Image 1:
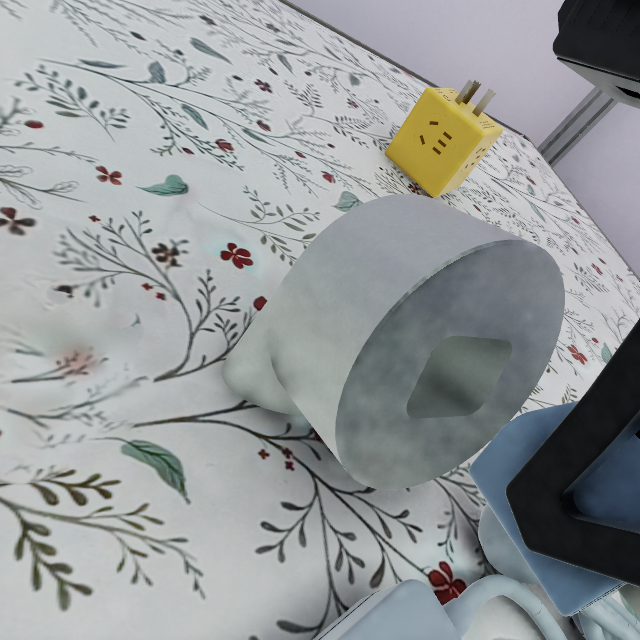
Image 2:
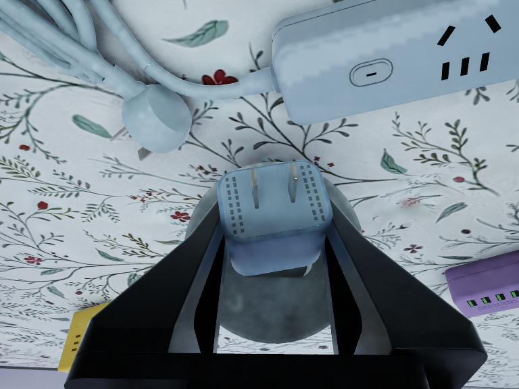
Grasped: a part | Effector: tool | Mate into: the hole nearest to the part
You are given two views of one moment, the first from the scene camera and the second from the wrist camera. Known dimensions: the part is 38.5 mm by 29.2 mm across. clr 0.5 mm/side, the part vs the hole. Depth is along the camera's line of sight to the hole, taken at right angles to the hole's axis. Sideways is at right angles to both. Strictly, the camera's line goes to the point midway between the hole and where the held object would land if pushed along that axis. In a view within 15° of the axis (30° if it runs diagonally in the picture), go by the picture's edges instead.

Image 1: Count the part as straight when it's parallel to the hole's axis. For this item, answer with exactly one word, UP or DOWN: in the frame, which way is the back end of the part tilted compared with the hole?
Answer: DOWN
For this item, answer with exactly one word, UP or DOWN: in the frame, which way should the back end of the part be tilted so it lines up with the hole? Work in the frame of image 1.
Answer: UP
